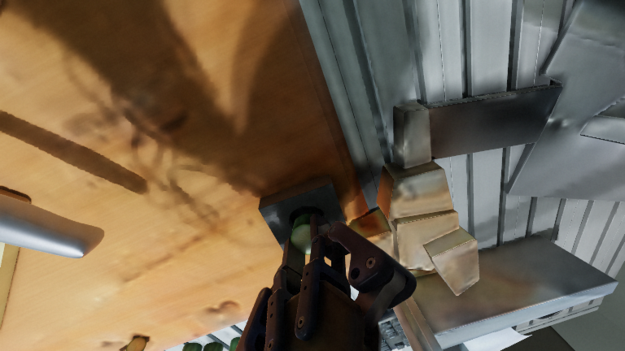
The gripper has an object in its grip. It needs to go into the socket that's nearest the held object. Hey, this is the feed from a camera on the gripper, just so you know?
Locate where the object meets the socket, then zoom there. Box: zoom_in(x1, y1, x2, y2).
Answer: zoom_in(240, 170, 340, 270)
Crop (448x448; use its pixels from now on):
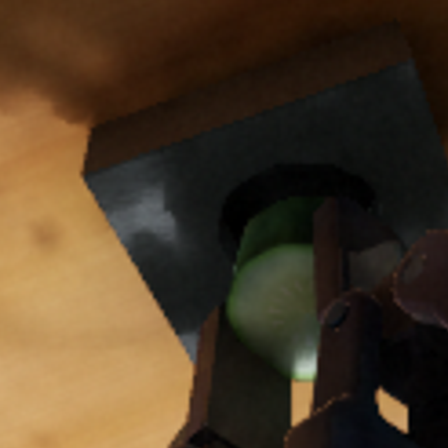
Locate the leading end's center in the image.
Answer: [312, 262]
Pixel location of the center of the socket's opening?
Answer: [300, 228]
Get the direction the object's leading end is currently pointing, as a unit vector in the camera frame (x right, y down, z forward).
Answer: [0.05, -0.30, 0.95]
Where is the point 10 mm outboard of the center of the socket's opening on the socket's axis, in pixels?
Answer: [304, 256]
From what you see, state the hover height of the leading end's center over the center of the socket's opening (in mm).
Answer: 6.7 mm
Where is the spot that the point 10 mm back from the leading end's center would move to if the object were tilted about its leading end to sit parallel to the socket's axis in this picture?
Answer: [316, 292]
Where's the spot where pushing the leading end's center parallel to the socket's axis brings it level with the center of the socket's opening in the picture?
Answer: [309, 243]
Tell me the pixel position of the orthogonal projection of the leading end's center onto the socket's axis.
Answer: [303, 247]
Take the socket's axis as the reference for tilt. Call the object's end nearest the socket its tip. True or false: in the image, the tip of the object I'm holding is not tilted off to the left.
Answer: True
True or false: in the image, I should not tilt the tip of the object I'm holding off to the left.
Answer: False
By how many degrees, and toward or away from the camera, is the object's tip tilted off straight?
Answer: 11 degrees, away from the camera.
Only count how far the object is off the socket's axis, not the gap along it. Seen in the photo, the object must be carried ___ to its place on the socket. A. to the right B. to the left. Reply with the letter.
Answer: B
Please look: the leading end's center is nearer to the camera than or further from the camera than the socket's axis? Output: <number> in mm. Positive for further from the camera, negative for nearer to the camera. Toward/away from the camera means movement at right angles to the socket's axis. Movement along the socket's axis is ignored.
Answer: 5.2
